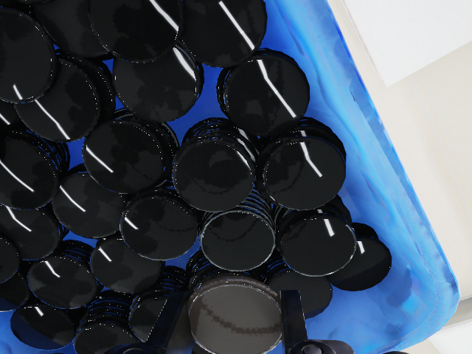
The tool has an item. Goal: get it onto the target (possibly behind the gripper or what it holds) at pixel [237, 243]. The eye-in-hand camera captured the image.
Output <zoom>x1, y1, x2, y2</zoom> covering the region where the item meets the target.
<zoom>80, 94, 340, 354</zoom>
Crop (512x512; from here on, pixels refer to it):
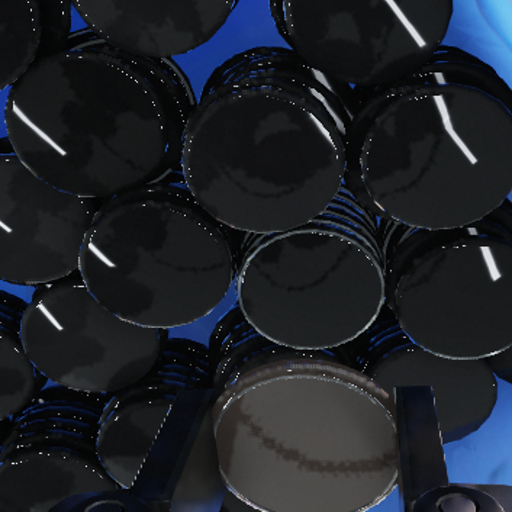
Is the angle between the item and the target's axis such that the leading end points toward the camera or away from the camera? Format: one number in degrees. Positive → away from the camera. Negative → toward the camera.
2
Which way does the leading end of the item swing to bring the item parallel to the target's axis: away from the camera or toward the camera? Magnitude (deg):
toward, 2 deg
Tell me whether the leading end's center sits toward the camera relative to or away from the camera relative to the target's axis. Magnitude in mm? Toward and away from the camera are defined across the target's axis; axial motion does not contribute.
toward, 9.5 mm
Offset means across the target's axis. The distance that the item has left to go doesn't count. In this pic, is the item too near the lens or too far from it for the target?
Too near
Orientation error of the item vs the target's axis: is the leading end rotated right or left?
right
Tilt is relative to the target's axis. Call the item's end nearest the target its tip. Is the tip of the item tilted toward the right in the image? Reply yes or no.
yes
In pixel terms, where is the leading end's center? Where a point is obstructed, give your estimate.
[307, 437]
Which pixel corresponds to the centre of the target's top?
[311, 295]
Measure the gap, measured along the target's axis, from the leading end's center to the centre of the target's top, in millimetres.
55.6 mm
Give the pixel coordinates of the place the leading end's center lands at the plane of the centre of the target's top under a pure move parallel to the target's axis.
[305, 263]
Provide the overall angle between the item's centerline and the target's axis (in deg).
5 deg
